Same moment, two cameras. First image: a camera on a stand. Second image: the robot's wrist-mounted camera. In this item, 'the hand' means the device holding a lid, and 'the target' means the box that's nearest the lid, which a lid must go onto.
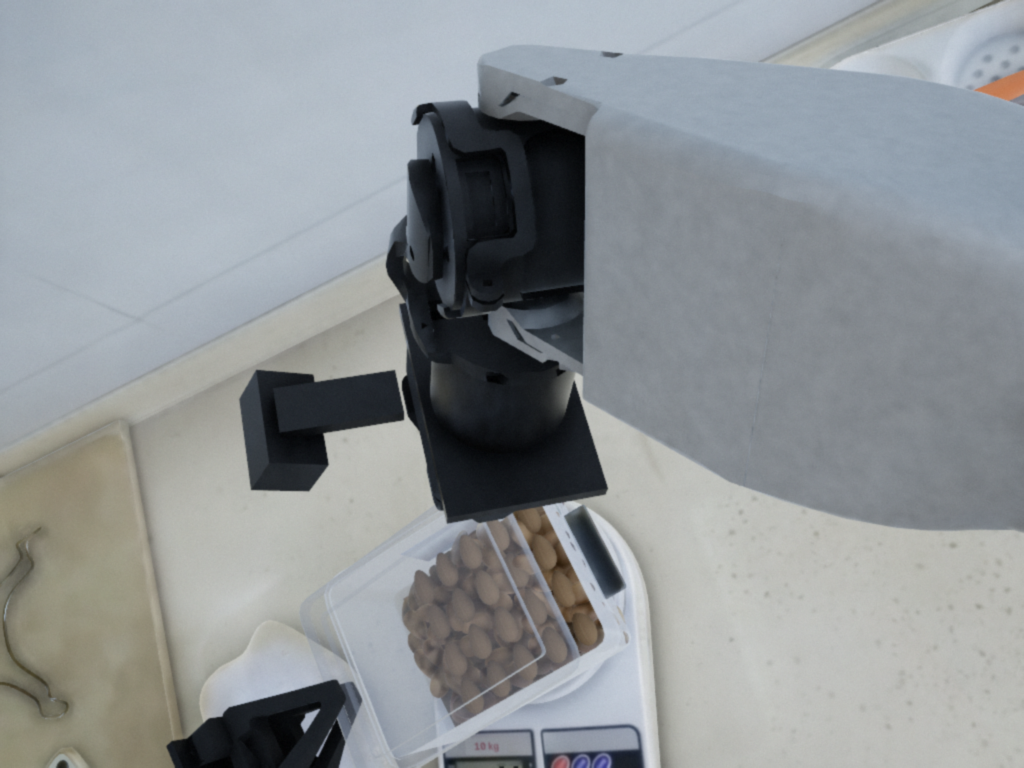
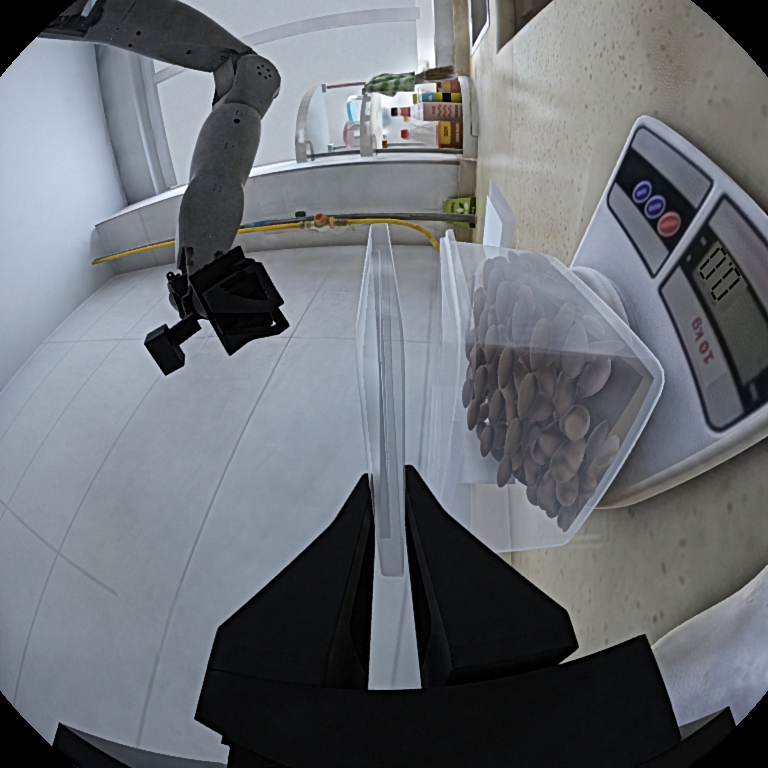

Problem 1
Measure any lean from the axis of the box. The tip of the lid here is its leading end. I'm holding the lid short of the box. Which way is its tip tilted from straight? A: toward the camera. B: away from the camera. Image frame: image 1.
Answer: A
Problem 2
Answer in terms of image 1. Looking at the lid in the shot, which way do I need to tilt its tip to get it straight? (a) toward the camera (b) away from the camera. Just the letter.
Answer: b
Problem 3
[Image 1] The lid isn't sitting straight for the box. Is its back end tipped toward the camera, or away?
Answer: Away
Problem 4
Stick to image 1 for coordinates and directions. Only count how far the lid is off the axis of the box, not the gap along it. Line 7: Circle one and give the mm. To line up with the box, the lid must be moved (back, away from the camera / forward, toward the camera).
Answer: Forward, toward the camera, 5.7 mm
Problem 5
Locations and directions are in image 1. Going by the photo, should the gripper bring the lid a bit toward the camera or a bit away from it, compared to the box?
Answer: A bit toward the camera, 5.7 mm.
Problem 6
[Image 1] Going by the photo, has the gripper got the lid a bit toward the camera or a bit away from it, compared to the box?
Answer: A bit away from the camera, 5.7 mm.
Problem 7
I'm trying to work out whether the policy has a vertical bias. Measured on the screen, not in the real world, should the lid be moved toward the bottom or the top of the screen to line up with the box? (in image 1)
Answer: Top
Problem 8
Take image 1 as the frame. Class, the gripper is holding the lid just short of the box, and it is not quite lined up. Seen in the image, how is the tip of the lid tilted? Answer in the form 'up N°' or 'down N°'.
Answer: up 4°
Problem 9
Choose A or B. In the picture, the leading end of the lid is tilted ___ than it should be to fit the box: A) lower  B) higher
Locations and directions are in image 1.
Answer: B
